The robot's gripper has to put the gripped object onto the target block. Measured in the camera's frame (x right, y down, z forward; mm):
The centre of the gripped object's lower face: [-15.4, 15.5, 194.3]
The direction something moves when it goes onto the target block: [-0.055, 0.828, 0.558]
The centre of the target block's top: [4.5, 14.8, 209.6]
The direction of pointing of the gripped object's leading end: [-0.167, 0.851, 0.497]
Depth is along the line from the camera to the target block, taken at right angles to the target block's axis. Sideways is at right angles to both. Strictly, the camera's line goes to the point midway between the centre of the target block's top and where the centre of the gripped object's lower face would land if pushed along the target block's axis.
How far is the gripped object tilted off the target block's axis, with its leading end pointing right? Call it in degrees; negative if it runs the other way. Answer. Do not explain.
-6

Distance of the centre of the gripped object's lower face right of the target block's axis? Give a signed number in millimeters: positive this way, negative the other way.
-20.1

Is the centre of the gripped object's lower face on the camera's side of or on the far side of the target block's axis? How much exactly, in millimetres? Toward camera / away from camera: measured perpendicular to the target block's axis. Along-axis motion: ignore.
13.2 mm to the camera's side

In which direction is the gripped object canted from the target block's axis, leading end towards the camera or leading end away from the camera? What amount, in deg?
4° towards
